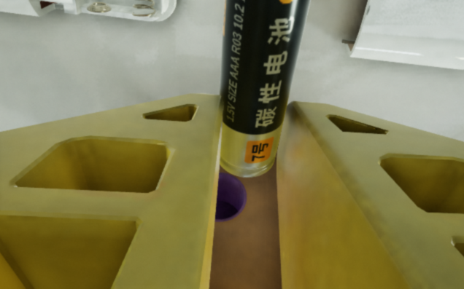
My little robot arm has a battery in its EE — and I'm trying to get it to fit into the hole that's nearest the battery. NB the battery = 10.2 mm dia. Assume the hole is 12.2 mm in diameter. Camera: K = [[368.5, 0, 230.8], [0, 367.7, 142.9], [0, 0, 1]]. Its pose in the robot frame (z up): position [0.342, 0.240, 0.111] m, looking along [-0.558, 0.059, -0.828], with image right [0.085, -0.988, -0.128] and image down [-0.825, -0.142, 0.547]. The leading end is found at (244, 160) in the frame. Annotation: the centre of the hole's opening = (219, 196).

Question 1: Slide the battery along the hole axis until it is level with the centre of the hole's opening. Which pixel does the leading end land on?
(237, 220)
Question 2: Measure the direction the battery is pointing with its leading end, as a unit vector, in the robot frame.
[-0.98, 0.01, -0.20]
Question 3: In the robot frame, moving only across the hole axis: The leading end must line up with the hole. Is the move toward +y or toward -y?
+y
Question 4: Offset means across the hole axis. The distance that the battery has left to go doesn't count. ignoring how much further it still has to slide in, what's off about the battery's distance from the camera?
it's too close
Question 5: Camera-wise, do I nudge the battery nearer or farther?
farther
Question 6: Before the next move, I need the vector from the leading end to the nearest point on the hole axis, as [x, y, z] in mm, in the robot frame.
[1.9, 5.3, -5.1]
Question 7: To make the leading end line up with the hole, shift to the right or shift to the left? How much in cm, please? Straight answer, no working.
Left, 0.47 cm
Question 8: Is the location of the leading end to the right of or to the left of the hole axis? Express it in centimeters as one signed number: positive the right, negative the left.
0.47
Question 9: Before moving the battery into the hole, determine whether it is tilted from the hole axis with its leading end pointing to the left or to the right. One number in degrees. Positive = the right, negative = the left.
-1
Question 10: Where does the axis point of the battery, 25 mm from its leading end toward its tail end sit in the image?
(262, 31)
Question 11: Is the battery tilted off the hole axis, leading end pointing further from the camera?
No
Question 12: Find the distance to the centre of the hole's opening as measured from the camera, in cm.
9.0 cm
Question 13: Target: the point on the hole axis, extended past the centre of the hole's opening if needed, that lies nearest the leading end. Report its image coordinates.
(220, 132)
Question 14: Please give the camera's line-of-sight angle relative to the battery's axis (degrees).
42°
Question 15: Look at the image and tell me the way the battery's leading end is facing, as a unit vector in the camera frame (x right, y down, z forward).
[-0.07, 0.70, 0.72]
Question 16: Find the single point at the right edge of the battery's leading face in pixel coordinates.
(272, 163)
